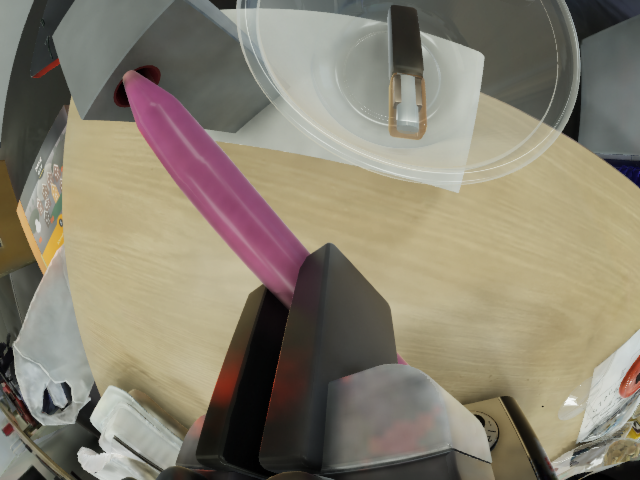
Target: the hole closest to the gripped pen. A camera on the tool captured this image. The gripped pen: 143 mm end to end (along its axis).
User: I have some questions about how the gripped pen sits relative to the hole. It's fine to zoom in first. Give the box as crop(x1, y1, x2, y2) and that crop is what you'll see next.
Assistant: crop(10, 0, 250, 240)
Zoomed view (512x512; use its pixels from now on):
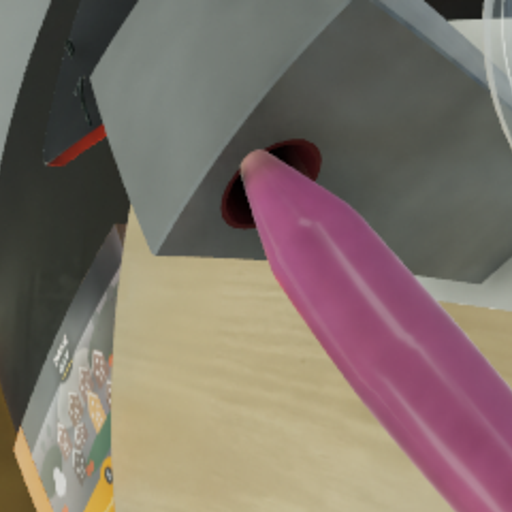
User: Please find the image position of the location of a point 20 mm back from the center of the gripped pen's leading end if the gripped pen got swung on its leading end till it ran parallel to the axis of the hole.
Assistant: x=334, y=299
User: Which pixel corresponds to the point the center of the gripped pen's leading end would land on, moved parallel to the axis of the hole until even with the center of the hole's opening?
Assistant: x=241, y=143
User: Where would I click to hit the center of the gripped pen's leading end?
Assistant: x=250, y=158
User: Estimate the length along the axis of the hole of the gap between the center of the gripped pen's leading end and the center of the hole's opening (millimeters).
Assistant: 3
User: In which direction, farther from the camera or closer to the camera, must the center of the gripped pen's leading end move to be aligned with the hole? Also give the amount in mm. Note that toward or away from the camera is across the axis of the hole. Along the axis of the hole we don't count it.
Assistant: 9 mm farther
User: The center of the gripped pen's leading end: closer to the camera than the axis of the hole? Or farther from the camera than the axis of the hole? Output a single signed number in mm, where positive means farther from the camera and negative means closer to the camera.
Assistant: -9
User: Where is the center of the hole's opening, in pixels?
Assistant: x=271, y=185
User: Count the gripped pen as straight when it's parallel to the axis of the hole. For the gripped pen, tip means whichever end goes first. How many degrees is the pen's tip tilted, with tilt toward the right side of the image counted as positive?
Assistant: -5°
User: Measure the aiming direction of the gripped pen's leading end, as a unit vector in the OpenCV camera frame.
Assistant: [-0.62, -0.75, -0.24]
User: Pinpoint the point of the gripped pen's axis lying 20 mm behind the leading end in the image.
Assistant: x=353, y=293
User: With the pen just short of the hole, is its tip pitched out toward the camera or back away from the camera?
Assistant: Out toward the camera
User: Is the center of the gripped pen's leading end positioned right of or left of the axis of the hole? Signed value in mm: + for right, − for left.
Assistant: -1
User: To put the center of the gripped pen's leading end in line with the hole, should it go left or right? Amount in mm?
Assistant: 1 mm right
